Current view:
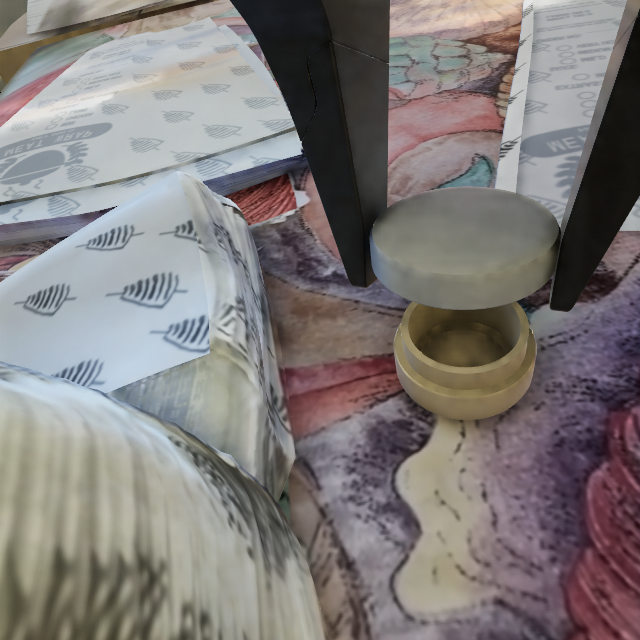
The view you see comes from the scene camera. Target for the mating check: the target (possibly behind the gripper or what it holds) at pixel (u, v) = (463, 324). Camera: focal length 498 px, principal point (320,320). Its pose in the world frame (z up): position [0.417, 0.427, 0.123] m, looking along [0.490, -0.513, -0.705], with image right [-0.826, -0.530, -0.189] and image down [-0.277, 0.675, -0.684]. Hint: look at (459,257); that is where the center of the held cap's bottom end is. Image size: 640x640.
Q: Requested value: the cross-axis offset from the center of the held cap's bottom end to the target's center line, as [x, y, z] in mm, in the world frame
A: [1.4, -6.5, 0.0]

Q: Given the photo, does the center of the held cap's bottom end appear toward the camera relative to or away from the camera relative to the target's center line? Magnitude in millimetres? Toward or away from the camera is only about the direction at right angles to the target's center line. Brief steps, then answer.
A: Leading end at (459,257), target at (463,324)
Gap along the axis ≈ 29.3 mm
Pushed straight on, it lands at (458,342)
Its miss has a component of 18.2 px toward the camera
Scale that way ≈ 2.78 px/mm
Offset = 18.2 / 2.78 = 6.5 mm
=> Toward, 6.5 mm

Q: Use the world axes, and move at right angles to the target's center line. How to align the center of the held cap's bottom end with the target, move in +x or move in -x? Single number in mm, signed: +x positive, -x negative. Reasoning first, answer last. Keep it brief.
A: Move right ≈ 1.0 mm, along [-0.93, -0.36, 0.00]
Move away from the camera ≈ 6.6 mm, along [0.36, -0.93, 0.00]
x: 1.0 × -0.93 + 6.6 × 0.36 = 1.4 mm
=> 1.4

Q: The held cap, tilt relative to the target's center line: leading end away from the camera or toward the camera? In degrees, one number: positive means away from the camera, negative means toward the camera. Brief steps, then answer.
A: Leading end at (459,257)
10 mm back along its center line: (461,216)
If it were straight, that would be at (460,220)
The difference has a component of 3.9 px away from the camera
At about 2.83 px/mm, that's 3.9 / 2.83 = 1.4 mm
Its rear end leans asin(1.4 / 10) = 8° that way, so its leading end points toward the camera
=> -8

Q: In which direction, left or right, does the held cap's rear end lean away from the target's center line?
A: Right

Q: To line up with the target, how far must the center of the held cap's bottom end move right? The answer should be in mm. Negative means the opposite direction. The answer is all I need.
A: 1.0

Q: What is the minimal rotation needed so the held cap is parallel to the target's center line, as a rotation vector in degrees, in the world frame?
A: [-8, -1, 0]

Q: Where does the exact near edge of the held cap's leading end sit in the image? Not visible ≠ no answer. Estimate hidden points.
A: (458,311)

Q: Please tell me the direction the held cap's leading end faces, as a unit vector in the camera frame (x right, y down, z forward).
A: [0.13, 0.78, 0.62]

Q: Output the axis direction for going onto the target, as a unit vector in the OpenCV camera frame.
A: [0.19, 0.68, 0.71]

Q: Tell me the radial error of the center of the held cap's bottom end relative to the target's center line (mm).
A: 6.6 mm
